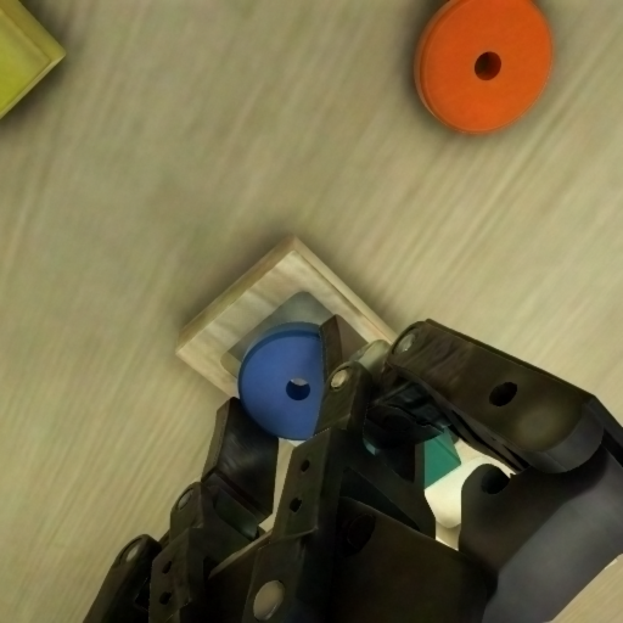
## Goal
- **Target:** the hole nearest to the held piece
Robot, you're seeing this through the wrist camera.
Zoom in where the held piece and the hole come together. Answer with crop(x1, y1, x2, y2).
crop(80, 150, 390, 460)
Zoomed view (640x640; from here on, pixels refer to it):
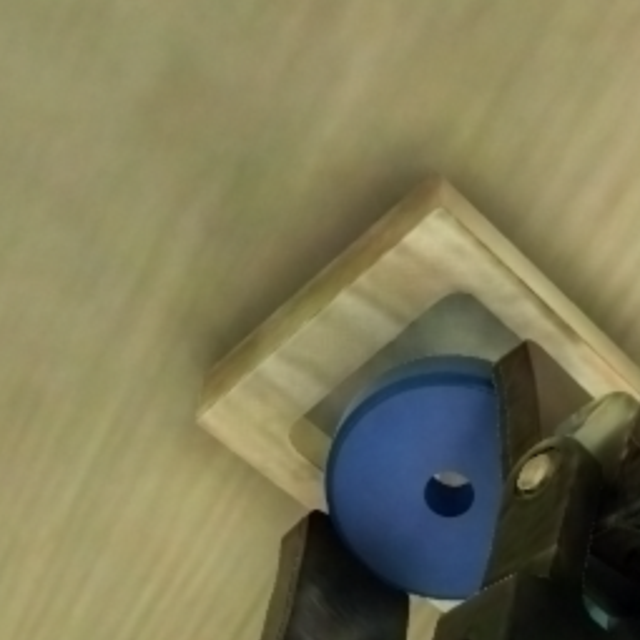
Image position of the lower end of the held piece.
(453, 464)
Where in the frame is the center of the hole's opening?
(451, 434)
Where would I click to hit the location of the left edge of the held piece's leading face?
(334, 473)
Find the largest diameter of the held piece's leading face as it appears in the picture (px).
242 px
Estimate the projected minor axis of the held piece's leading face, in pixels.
217 px
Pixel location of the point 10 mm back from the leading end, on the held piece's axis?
(449, 493)
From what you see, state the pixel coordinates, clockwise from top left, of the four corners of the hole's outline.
(278, 436), (460, 282), (619, 431), (443, 567)
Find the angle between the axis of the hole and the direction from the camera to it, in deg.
34 degrees
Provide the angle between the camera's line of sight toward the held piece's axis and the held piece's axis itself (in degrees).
26 degrees
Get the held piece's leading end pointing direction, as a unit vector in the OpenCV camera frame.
[0.06, -0.34, 0.94]
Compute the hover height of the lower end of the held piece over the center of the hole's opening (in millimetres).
10.6 mm
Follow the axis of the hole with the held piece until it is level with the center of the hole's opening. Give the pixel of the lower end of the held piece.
(449, 426)
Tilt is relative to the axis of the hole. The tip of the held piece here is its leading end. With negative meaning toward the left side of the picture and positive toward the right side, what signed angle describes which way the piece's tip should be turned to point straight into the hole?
-7°
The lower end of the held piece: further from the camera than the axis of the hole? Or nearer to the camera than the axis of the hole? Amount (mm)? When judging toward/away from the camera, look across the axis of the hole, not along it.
Nearer, 1.6 mm
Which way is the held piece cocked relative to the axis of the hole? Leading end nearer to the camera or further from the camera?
Further
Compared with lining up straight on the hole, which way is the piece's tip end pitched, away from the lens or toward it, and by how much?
Away from the lens, 10°
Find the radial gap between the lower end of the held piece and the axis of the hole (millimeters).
1.6 mm
